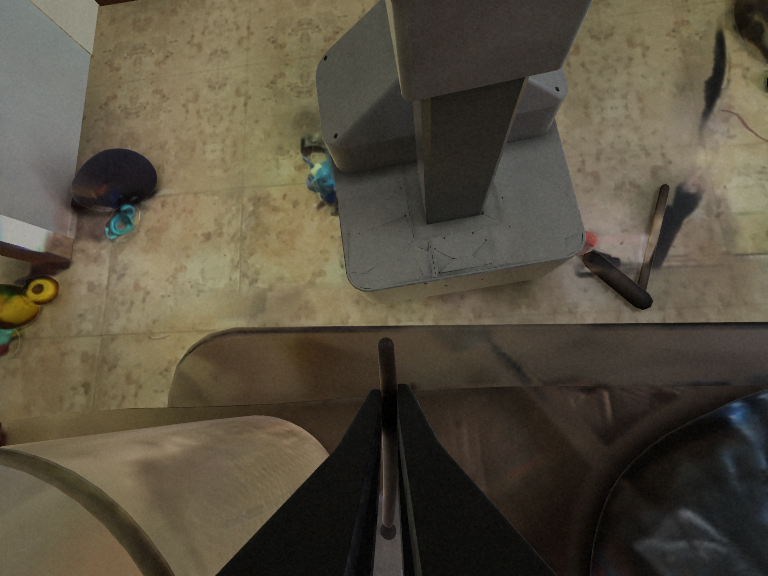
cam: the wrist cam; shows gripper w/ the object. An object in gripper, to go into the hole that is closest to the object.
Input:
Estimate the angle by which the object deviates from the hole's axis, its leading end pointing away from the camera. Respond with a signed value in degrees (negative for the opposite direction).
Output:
-1
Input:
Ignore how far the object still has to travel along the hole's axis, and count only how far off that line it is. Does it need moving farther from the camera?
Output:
Yes.
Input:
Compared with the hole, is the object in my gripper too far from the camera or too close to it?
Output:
It's too close to the camera.
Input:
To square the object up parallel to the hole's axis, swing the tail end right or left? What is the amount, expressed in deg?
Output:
1° left
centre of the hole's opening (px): (388, 530)
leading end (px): (388, 523)
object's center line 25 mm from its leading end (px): (387, 492)
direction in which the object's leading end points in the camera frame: [0.01, 0.83, 0.56]
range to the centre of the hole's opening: 19.3 cm
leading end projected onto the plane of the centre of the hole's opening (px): (388, 535)
